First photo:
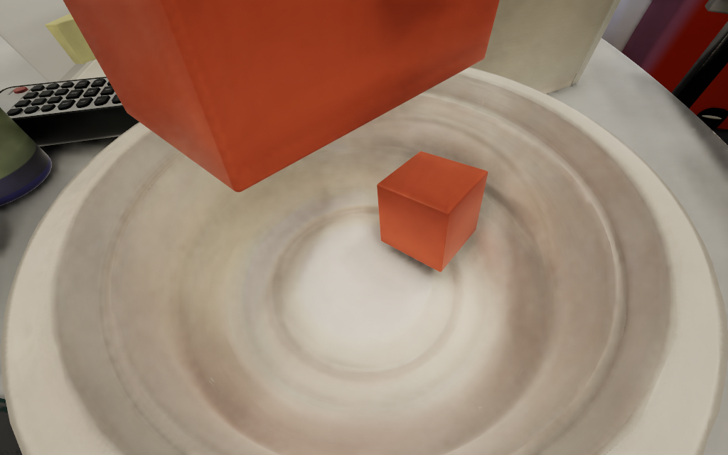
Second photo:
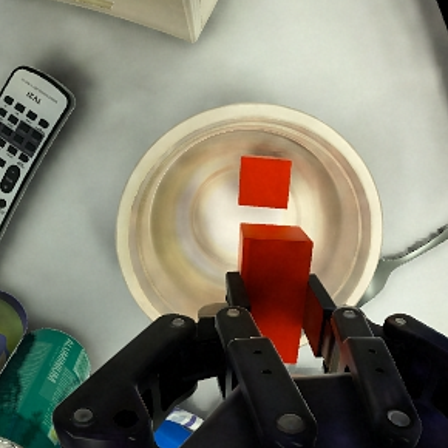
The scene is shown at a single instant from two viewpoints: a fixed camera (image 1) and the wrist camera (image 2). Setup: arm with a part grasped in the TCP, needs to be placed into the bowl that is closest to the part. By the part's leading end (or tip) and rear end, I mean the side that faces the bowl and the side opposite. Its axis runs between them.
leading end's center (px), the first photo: x=336, y=83
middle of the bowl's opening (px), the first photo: x=360, y=170
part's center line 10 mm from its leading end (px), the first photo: x=332, y=16
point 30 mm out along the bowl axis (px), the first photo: x=357, y=47
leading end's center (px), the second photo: x=265, y=282
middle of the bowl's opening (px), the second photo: x=253, y=244
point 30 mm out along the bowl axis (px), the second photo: x=260, y=265
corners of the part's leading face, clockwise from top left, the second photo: x=239, y=222, x=300, y=226, x=287, y=334, x=233, y=333
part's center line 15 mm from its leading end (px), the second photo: x=268, y=293
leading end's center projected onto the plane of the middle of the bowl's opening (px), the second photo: x=258, y=261
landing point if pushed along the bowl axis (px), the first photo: x=345, y=195
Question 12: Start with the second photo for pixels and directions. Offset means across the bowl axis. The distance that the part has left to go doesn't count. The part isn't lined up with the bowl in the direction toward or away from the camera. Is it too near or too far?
Too far
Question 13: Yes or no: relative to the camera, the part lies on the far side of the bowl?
Yes
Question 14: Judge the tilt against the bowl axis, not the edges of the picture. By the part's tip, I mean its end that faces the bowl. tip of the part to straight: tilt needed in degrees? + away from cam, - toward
-5°
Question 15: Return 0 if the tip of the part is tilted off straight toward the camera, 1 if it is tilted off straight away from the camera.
1
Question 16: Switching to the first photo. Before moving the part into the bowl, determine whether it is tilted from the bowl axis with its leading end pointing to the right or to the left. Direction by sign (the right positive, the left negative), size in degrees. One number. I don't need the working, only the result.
-1
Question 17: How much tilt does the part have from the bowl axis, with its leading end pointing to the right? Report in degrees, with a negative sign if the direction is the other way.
-1
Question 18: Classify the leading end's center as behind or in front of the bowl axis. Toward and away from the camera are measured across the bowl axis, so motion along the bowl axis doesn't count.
in front
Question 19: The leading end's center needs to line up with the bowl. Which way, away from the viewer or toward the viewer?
away
